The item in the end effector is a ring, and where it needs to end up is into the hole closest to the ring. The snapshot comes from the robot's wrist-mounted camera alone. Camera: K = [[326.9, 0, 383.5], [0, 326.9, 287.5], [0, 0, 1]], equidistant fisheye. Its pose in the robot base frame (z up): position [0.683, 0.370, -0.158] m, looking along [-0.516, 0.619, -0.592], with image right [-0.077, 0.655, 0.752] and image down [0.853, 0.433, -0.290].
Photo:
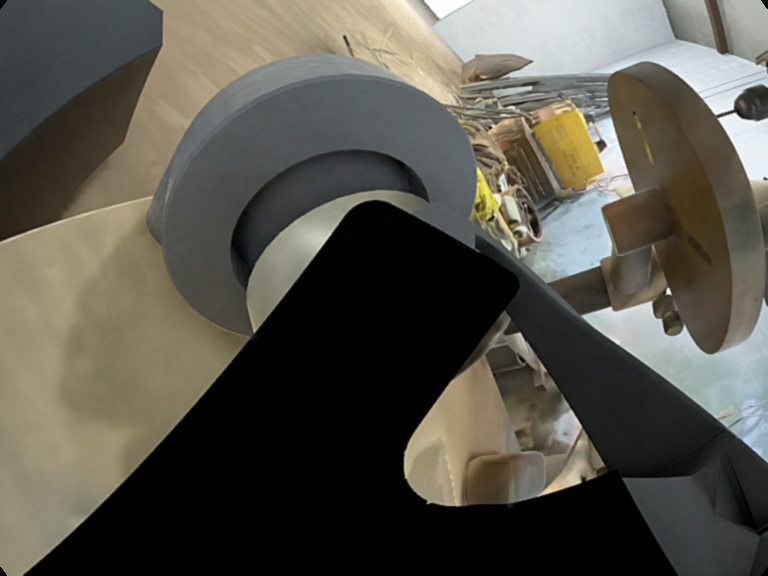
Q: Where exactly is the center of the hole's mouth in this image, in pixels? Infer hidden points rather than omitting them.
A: (336, 245)
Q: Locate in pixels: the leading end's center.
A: (353, 281)
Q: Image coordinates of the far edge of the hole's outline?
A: (361, 297)
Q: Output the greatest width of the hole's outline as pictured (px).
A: 209 px
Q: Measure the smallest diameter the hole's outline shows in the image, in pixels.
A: 149 px
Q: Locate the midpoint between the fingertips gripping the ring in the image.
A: (390, 309)
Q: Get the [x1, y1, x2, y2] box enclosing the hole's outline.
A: [230, 149, 429, 311]
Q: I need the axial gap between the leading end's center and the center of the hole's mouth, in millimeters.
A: 11.7 mm
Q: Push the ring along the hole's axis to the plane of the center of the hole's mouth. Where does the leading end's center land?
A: (339, 250)
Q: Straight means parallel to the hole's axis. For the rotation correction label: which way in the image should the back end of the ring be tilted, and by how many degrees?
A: Left, 2°
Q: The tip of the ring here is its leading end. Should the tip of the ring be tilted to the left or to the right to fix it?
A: The tip should be tilted to the right.
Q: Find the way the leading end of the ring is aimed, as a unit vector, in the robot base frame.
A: [-0.86, -0.27, -0.43]
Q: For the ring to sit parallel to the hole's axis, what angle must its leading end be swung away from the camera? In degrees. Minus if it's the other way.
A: 1
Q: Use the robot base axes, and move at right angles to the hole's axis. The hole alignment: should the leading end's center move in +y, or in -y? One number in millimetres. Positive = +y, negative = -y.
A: -2.2
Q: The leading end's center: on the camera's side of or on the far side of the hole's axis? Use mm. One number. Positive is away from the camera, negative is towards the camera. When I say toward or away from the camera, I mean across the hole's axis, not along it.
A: 2.5
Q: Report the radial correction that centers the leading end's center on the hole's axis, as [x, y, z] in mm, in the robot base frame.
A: [0.0, -2.2, 1.3]
